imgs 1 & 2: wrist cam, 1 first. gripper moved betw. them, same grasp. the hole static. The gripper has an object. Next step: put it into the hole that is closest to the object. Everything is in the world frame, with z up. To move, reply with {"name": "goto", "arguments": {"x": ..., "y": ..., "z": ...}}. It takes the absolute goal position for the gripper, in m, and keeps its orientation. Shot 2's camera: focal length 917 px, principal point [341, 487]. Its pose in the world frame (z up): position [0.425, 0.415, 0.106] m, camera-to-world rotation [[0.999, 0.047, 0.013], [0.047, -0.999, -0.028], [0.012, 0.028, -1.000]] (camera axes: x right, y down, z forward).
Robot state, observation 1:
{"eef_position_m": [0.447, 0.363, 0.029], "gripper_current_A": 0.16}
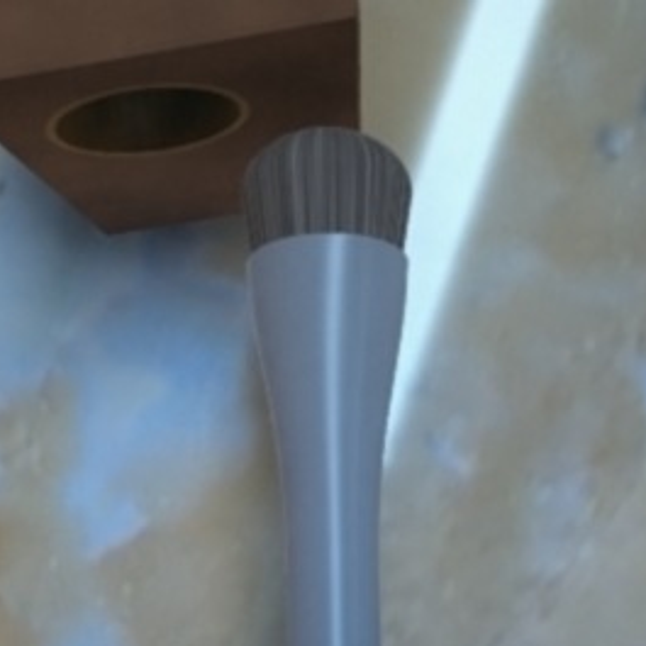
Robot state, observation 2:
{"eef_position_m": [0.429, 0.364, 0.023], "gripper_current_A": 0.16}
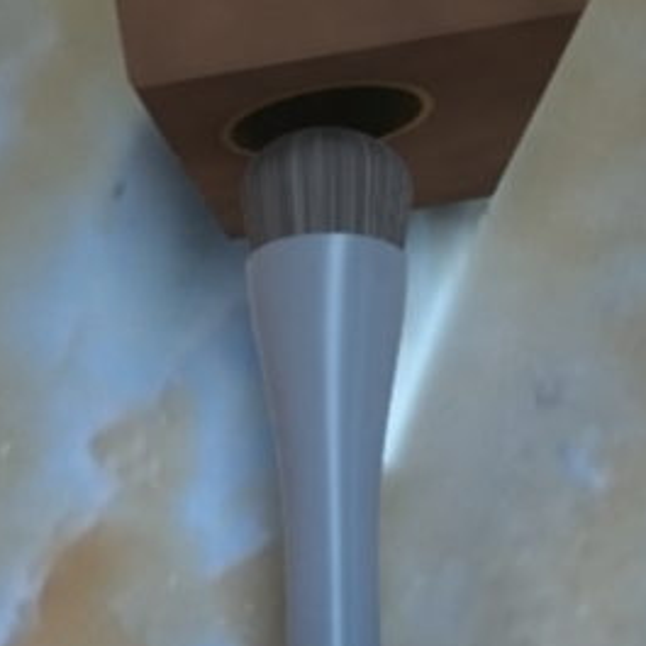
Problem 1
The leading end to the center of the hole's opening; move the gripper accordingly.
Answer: {"name": "goto", "arguments": {"x": 0.429, "y": 0.365, "z": 0.025}}
